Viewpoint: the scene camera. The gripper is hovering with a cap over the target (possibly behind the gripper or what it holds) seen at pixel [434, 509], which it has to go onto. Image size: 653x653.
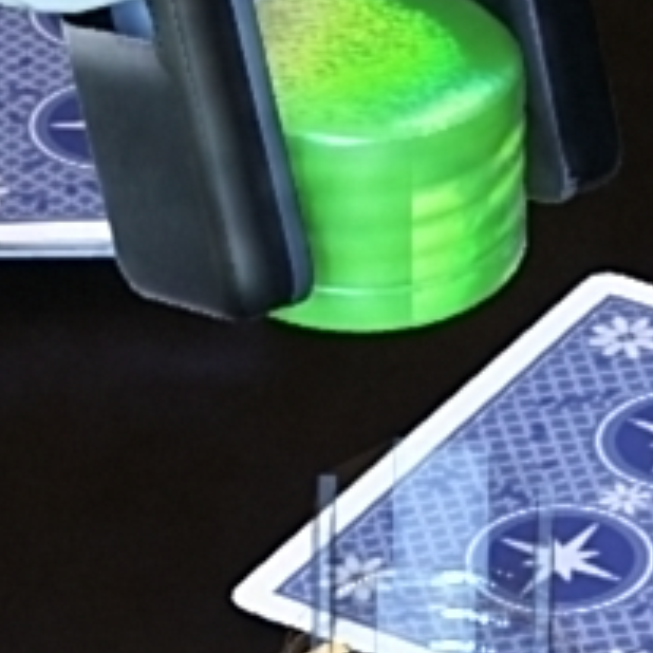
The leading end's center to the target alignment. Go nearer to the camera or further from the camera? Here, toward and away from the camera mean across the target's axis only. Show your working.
Leading end at [362, 243], target at [434, 509]
Gap along the axis ≈ 19.0 mm
Pushed straight on, it lands at [363, 440]
Its miss has a component of 69.2 px further from the camera
Scale that way ≈ 7.21 px/mm
Offset = 69.2 / 7.21 = 9.6 mm
=> nearer

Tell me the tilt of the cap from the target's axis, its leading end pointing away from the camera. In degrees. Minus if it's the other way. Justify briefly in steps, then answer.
Leading end at [362, 243]
10 mm back along its center line: [361, 134]
If it were straight, that would be at [362, 135]
The difference has a component of 0.9 px further from the camera
At about 6.88 px/mm, that's 0.9 / 6.88 = 0.1 mm
Its top leans asin(0.1 / 10) = 1° that way, so its leading end points nearer to the camera
=> -1
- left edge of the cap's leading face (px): [200, 244]
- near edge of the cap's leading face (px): [361, 333]
